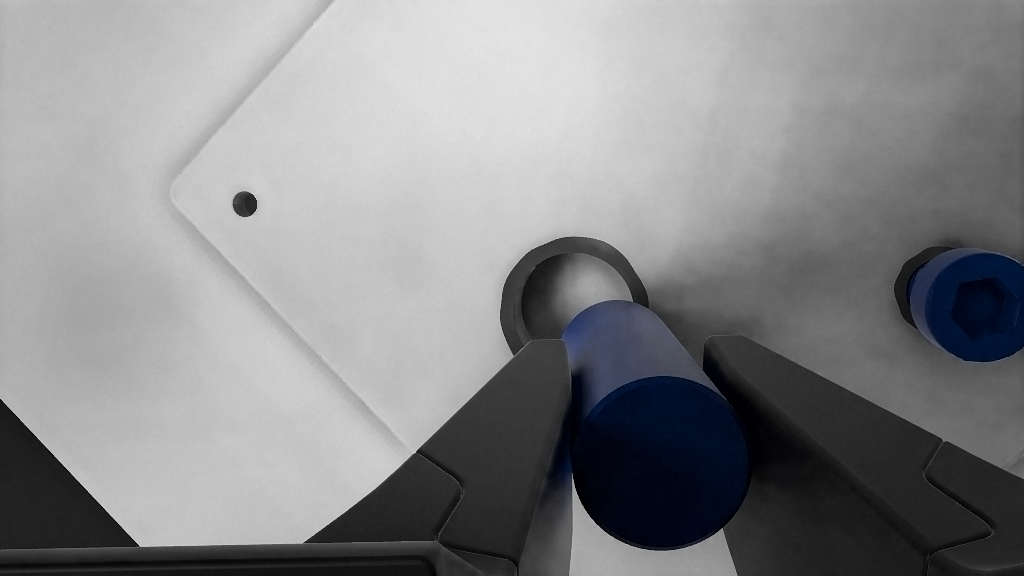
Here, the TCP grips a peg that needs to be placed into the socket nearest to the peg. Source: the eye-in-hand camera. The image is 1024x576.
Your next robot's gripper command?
Tilt the peg's rear end 8 degrees to the left, pivoting on its leading end. Shift the peg 6.2 mm to the left and 5.6 mm toward the top of the picture. Then guide it straight in.

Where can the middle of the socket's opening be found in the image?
(573, 313)

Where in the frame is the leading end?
(616, 357)

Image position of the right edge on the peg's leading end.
(674, 357)

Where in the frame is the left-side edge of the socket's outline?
(512, 311)

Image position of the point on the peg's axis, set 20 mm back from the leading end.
(630, 390)

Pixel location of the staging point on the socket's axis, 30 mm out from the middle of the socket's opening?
(547, 349)

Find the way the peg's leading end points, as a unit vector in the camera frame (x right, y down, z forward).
[0.02, -0.13, 0.99]

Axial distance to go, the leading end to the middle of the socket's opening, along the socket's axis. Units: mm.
Unclear when looking along the axis: probably 0 to 10 mm. A look from the side would settle it.

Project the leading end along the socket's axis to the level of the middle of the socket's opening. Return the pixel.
(617, 353)
